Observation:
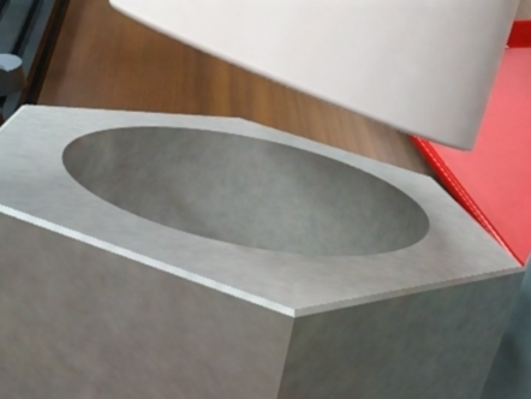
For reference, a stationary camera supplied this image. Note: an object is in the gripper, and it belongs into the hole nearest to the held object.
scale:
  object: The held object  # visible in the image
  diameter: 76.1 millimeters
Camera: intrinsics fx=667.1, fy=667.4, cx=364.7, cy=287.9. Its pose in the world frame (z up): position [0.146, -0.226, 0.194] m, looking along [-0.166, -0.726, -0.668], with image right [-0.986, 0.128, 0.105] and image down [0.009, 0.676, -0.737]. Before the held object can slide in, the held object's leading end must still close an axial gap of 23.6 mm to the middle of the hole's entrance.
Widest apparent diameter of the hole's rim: 372 px
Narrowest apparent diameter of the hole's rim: 108 px
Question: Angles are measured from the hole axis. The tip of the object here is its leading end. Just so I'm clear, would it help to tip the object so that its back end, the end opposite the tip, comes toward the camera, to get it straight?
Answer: Yes
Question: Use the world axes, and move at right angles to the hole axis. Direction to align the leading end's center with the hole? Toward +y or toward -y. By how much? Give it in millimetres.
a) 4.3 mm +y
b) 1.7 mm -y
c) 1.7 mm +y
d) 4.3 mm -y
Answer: d
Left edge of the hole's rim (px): (71, 141)
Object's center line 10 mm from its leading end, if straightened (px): (310, 30)
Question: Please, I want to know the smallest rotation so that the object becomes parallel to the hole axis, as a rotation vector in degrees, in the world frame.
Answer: [-4, 9, 2]
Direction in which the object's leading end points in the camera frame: [-0.37, 0.88, 0.28]
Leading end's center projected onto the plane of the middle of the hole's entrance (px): (279, 189)
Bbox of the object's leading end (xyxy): [109, 5, 470, 154]
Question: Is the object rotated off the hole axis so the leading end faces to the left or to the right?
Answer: Left
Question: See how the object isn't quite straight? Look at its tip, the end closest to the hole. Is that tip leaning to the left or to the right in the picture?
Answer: Left
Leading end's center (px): (300, 81)
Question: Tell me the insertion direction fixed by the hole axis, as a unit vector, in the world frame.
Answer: [0.17, 0.28, -0.94]
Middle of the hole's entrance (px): (257, 180)
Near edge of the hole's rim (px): (241, 245)
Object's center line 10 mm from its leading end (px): (317, 33)
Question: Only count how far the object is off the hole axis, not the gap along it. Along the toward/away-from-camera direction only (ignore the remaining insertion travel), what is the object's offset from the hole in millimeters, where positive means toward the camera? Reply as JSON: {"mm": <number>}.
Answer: {"mm": 3.9}
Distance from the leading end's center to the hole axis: 6.4 mm
